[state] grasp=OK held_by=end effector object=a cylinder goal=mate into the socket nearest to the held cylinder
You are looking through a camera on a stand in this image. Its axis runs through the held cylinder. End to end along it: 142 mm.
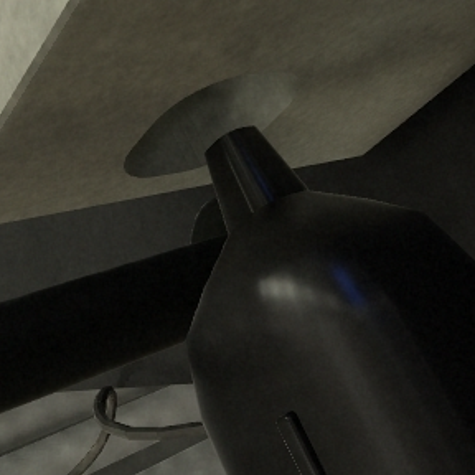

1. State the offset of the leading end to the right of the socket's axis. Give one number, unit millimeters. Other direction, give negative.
+1.6

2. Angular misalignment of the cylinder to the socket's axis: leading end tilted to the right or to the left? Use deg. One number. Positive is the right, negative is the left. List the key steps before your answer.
Leading end at (230, 142)
50 mm back along its center line: (383, 425)
If it were straight, that would be at (378, 428)
The difference has a component of 6.0 px to the right
At about 6.83 px/mm, that's 6.0 / 6.83 = 0.9 mm
Its tail end leans asin(0.9 / 50) = 1° that way, so its leading end points to the left
So: -1

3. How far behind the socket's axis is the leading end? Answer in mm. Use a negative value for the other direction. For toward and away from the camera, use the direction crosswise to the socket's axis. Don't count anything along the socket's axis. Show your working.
Leading end at (230, 142), socket at (212, 127)
Gap along the axis ≈ 5.8 mm
Pushed straight in, it lands at (215, 113)
Its miss has a component of 11.3 px toward the viewer
Scale that way ≈ 2.11 px/mm
Offset = 11.3 / 2.11 = 5.4 mm
So: -5.4
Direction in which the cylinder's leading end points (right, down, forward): [-0.44, -0.84, 0.32]
